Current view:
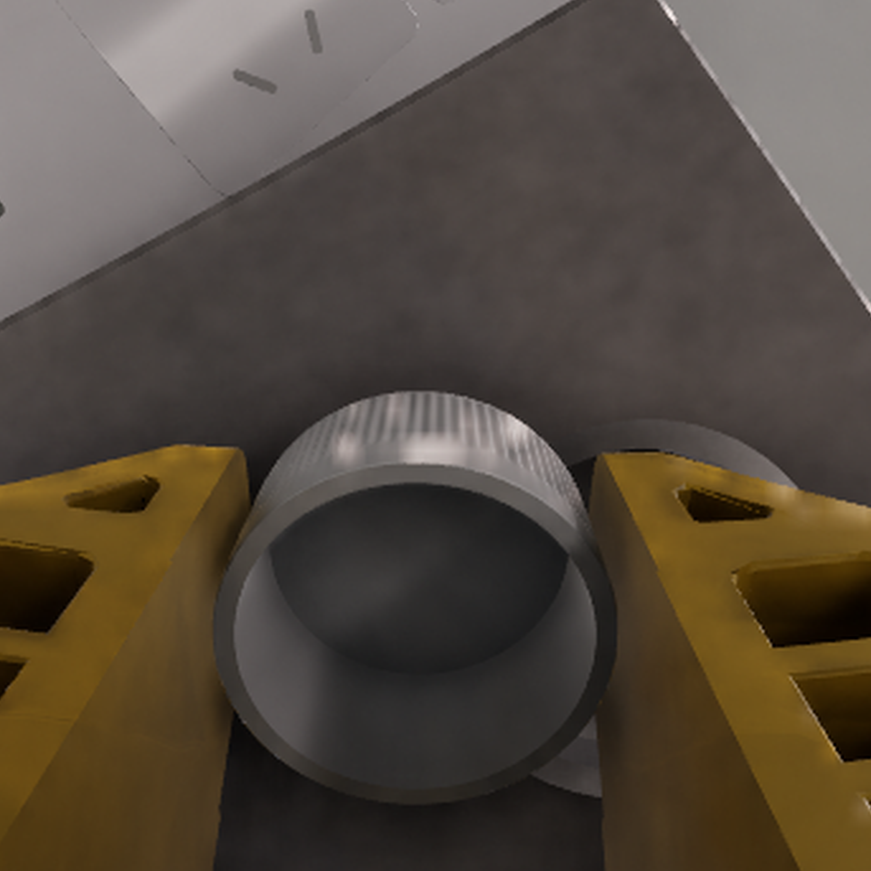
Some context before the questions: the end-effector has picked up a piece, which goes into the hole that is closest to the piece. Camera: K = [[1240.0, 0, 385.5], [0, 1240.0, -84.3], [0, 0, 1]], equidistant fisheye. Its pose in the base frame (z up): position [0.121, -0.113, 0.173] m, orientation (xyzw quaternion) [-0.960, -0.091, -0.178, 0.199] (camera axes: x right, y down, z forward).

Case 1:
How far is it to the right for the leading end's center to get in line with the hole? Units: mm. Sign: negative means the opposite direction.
18.5

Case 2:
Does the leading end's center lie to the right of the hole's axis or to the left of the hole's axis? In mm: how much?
left, 18.5 mm

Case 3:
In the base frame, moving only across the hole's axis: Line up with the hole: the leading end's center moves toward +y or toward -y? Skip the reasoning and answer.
-y

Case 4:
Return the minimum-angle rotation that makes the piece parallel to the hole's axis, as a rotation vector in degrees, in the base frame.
[-15, -5, -8]

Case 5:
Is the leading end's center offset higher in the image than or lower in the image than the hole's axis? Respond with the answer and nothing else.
higher

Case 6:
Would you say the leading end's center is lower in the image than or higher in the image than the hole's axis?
higher

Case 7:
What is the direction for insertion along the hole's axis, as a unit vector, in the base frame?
[0.47, 0.01, -0.88]

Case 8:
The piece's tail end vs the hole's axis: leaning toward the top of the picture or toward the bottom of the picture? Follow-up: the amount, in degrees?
down, 18°

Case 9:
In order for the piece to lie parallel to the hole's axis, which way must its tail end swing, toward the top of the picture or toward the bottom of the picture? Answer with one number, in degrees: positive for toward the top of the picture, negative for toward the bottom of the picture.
18

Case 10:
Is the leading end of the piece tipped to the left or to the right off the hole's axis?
left

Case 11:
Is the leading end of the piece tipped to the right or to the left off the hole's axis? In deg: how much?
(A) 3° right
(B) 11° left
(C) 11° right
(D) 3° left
D

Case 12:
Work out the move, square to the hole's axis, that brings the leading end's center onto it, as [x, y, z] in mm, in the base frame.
[16.9, -5.7, 9.0]

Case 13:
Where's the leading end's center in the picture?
(419, 540)

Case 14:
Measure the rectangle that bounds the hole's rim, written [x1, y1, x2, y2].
[469, 449, 807, 770]

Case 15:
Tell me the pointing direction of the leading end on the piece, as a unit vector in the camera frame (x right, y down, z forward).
[0.04, 0.12, 0.99]

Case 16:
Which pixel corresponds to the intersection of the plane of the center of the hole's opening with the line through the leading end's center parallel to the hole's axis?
(425, 535)

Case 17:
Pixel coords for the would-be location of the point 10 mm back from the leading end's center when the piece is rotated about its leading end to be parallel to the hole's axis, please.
(409, 550)
